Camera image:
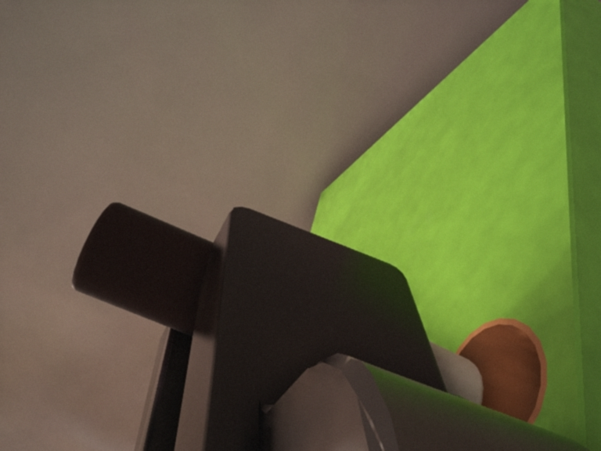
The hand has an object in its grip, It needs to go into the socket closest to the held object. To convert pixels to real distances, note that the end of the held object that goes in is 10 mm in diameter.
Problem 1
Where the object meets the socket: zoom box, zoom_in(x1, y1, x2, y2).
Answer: zoom_in(370, 261, 560, 451)
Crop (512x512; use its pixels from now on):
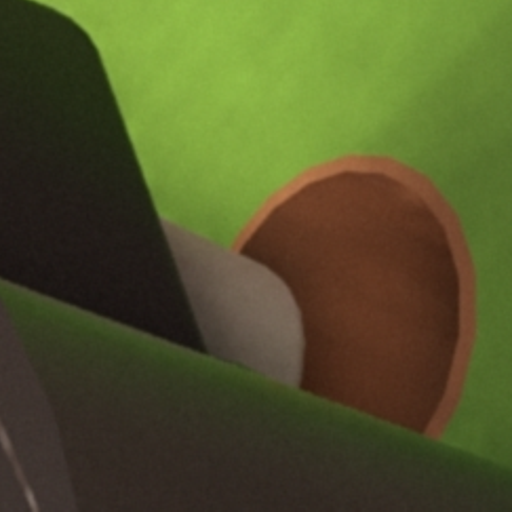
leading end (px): (234,379)
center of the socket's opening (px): (319,334)
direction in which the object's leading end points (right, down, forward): [0.88, 0.44, 0.20]
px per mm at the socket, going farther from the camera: 15.9
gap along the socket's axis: 3 mm
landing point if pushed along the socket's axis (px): (285,401)
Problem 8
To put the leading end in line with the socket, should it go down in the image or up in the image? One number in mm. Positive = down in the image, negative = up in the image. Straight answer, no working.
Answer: -3
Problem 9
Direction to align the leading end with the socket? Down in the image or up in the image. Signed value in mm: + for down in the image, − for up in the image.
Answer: -3
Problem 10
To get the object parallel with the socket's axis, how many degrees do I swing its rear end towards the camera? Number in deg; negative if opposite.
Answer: 4
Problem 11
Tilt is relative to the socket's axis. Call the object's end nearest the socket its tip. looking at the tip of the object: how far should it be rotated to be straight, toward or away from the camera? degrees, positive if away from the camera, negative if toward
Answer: +4°
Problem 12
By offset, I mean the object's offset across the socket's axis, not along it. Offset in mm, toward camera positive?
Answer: -1 mm
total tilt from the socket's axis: 5°
